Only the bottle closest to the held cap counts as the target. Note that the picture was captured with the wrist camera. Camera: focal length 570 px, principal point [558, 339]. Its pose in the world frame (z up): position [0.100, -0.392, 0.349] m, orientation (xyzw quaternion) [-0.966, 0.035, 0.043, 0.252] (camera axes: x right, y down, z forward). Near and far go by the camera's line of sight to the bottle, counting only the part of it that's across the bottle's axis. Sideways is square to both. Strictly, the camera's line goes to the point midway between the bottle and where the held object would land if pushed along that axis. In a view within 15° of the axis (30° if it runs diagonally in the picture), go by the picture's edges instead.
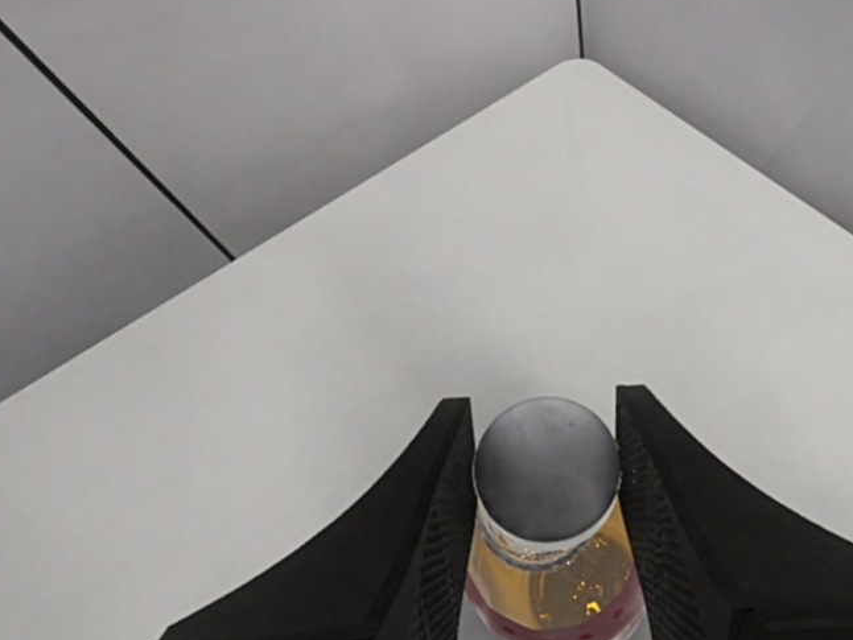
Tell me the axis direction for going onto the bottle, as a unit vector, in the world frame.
[0.00, 0.00, -1.00]
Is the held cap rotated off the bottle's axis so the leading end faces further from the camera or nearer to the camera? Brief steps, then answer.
If it were straight, the held cap would be seen about 17° from end-on
It's seen about 14° from end-on
Its rear end leans 17 - 14 = 3° nearer to the camera, so its leading end points further from the camera
Answer: further
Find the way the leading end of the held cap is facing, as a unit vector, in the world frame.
[-0.07, 0.03, -1.00]
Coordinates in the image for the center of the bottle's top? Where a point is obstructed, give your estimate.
[528, 491]
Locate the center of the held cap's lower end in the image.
[549, 479]
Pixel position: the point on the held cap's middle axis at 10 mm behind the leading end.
[547, 466]
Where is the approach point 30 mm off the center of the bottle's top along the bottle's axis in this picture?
[504, 450]
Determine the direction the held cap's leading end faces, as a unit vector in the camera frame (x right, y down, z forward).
[0.03, 0.47, 0.88]
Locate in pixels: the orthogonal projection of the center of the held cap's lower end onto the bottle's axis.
[525, 485]
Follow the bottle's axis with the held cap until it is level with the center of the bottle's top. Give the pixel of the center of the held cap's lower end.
[551, 485]
